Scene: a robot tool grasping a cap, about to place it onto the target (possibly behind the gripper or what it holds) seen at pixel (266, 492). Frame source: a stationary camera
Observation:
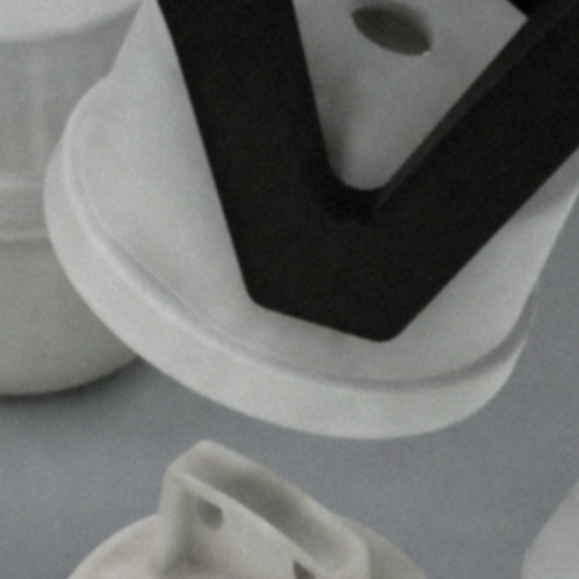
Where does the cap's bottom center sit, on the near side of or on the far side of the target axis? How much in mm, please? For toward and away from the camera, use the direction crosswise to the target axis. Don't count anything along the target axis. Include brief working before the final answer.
Bottom at (282, 260), target at (266, 492)
Gap along the axis ≈ 26.8 mm
Pushed straight on, it lands at (277, 453)
Its miss has a component of 39.8 px to the far side
Scale that way ≈ 6.74 px/mm
Offset = 39.8 / 6.74 = 5.9 mm
Answer: 5.9 mm to the far side

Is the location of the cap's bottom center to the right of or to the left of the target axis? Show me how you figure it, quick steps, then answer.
Bottom at (282, 260), target at (266, 492)
Gap along the axis ≈ 26.8 mm
Pushed straight on, it lands at (277, 453)
Its miss has a component of 9.8 px right
Scale that way ≈ 9.66 px/mm
Offset = 9.8 / 9.66 = 1.0 mm
Answer: right

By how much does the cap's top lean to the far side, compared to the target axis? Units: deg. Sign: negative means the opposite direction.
+3

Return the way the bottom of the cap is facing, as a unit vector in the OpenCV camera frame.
[-0.29, 0.68, 0.67]

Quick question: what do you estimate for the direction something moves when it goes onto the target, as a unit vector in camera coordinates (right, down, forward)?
[0.04, 0.70, 0.71]

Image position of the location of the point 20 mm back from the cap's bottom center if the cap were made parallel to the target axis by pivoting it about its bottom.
(286, 106)
